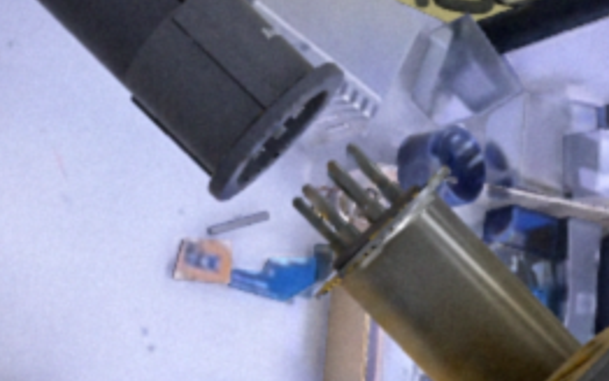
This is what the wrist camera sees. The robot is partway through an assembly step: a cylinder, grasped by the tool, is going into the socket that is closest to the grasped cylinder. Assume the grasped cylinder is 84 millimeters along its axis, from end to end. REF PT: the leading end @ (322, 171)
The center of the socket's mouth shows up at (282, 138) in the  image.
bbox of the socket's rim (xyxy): [237, 91, 327, 183]
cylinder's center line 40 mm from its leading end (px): (500, 355)
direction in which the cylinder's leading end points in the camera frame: [-0.70, -0.72, -0.04]
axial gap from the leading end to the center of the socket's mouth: 10 mm
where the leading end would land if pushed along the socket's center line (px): (277, 127)
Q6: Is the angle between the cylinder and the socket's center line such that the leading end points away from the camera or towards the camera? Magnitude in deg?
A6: towards, 1°
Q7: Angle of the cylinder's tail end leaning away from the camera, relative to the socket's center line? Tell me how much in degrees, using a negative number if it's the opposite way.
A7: +1
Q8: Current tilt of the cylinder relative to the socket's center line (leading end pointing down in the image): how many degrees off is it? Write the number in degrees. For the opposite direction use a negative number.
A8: -2
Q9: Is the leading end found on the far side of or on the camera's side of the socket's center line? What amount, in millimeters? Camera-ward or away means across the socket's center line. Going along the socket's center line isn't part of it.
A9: Hard to tell from this view: somewhere between 14 mm to the camera's side and 2 mm to the camera's side. A closer look or another angle would help.
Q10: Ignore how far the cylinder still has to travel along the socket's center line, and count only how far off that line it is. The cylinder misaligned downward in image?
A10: No
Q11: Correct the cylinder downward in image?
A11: Yes
